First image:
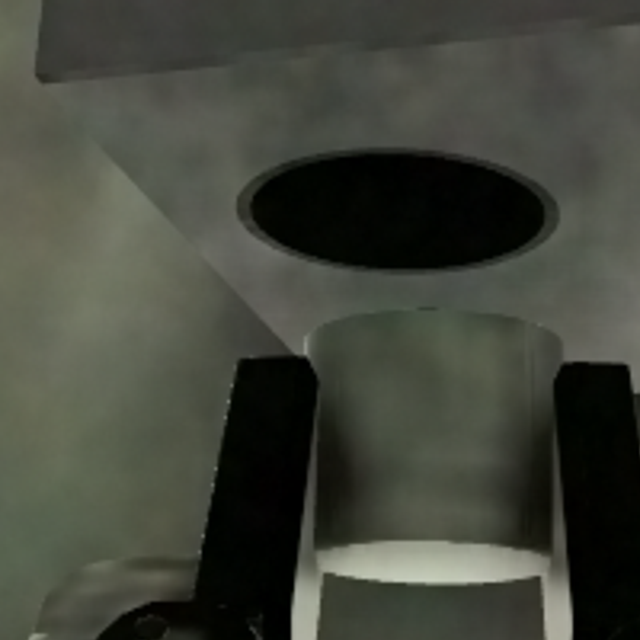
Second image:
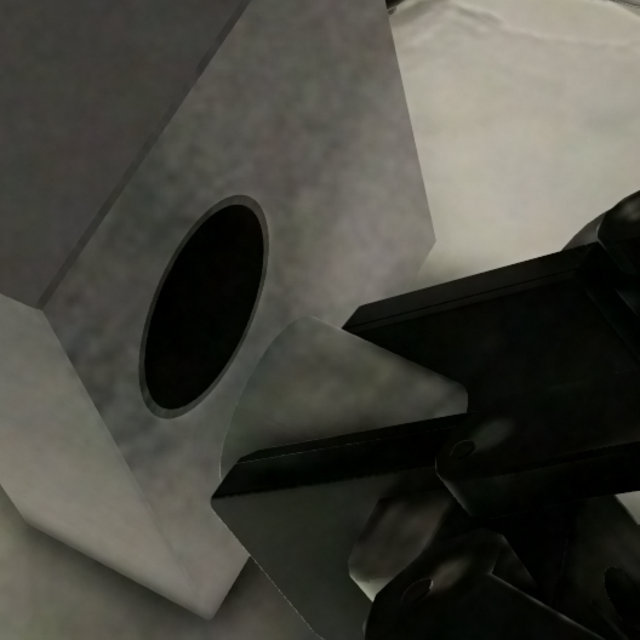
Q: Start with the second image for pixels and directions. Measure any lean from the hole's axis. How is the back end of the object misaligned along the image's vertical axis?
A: Tilted down
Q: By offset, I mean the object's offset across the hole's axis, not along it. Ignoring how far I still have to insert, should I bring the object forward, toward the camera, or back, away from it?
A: I should bring it forward.
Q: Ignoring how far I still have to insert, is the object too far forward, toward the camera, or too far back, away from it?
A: It's too far back.
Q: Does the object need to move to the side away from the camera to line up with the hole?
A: No
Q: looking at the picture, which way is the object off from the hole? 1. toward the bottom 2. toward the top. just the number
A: 1
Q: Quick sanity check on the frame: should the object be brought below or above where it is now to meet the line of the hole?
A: Above
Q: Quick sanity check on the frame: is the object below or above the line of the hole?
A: Below
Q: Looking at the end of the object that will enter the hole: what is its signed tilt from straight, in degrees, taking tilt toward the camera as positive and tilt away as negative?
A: 4°
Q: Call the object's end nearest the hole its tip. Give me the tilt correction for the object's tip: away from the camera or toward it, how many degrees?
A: Away from the camera, 4°
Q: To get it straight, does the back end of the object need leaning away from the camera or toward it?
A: Toward the camera
